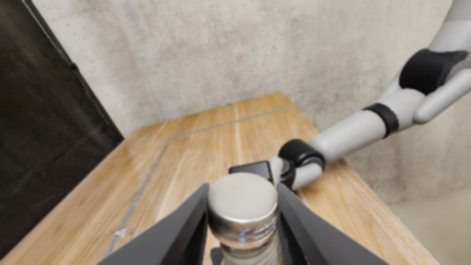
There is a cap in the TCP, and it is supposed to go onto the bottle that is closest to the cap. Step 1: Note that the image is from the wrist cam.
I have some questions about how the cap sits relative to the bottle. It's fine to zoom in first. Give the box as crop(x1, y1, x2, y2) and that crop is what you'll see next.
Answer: crop(200, 135, 330, 265)
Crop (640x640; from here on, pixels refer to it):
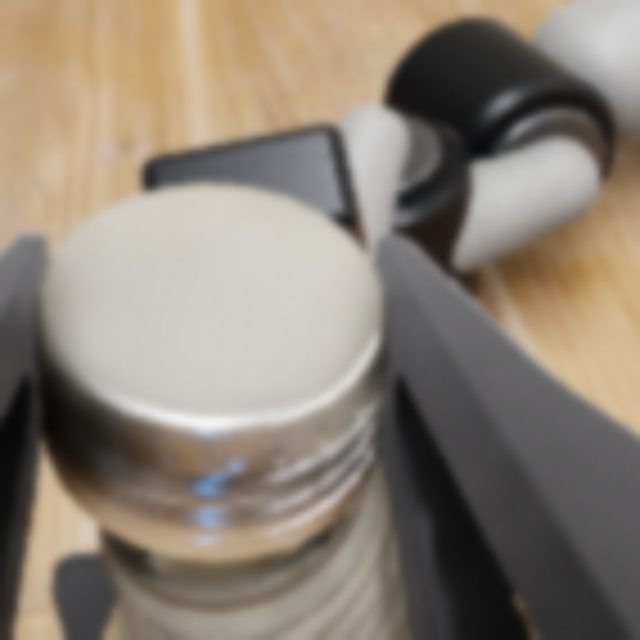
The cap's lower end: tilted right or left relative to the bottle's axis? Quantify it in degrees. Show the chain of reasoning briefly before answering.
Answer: Lower end at (210, 400)
10 mm back along its center line: (210, 334)
If it were straight, that would be at (188, 337)
The difference has a component of 21.6 px right
At about 9.13 px/mm, that's 21.6 / 9.13 = 2.4 mm
Its top leans asin(2.4 / 10) = 14° that way, so its lower end points left
Answer: 14° left
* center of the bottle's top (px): (225, 458)
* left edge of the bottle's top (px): (92, 511)
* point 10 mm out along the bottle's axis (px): (205, 399)
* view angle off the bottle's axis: 40°
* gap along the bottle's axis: 10.2 mm
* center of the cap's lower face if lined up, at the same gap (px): (204, 398)
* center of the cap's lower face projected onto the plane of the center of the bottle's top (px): (231, 461)
